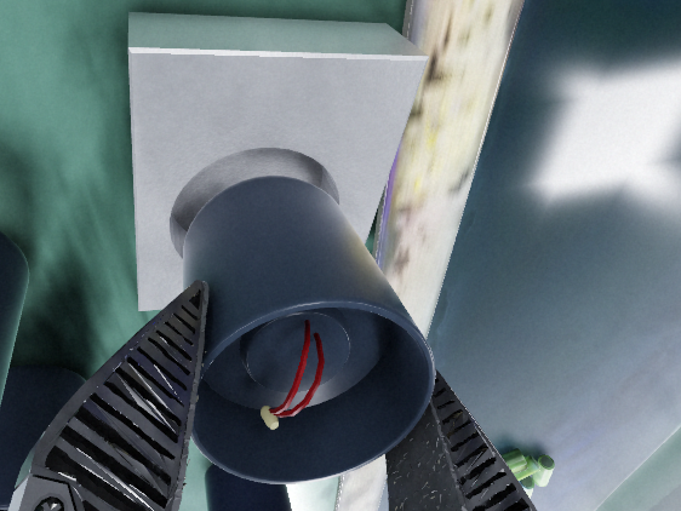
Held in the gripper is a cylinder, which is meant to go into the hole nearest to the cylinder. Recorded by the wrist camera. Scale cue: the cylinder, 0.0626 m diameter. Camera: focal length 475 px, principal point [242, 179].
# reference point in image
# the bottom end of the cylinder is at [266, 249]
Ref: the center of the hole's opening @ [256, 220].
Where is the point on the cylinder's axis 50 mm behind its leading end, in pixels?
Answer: [296, 347]
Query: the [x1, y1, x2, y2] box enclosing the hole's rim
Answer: [169, 147, 339, 280]
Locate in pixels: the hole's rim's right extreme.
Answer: [339, 194]
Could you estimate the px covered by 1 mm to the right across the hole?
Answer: 2.6
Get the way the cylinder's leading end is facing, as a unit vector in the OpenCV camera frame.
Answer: [-0.12, -0.42, 0.90]
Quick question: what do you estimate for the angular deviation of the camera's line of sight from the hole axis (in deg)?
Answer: 43°
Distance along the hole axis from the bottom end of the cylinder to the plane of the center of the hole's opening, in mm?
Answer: 9.5 mm
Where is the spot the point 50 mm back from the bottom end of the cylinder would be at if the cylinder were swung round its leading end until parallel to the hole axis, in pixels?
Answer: [305, 368]
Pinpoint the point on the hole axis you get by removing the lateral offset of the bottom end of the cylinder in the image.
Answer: [261, 237]
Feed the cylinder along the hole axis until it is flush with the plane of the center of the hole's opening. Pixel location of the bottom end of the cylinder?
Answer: [261, 232]
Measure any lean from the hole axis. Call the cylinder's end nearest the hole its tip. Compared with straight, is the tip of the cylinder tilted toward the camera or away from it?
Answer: The tip is tilted 12° away from the camera.
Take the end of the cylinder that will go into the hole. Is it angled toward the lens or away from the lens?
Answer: Away from the lens
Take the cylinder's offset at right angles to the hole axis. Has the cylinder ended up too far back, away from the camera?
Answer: Yes
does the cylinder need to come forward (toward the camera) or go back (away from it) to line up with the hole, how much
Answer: forward, 6.5 mm
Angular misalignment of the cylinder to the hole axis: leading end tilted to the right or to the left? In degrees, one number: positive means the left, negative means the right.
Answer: -1
